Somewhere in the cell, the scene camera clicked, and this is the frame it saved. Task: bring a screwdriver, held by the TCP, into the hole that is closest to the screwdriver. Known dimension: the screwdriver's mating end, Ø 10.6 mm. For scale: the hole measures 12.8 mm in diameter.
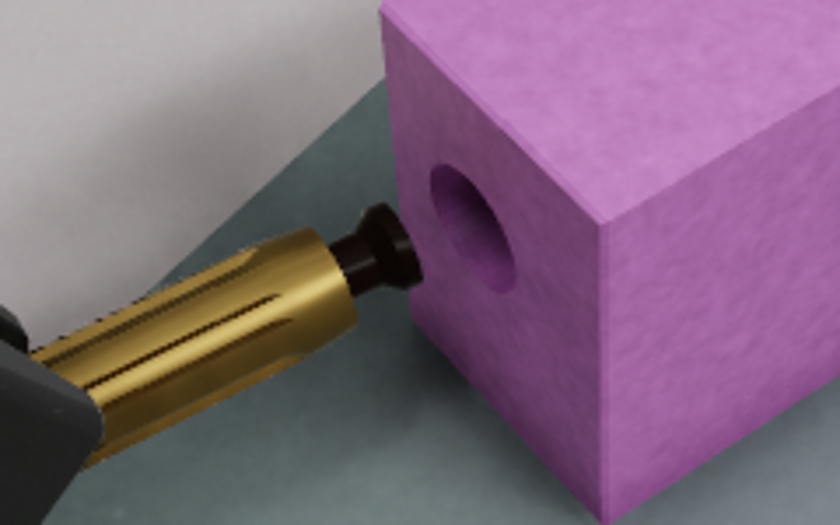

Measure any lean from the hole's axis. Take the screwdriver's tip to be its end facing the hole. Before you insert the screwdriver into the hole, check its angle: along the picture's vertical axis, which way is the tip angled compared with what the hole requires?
Down
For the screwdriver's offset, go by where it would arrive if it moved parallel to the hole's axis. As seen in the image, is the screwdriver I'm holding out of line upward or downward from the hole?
upward
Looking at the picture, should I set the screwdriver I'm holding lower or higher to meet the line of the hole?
lower
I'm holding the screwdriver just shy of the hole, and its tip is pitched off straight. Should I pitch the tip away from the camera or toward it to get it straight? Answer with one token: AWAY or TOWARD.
AWAY
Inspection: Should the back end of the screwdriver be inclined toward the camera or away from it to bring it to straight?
The back end should be inclined 6° toward the camera.
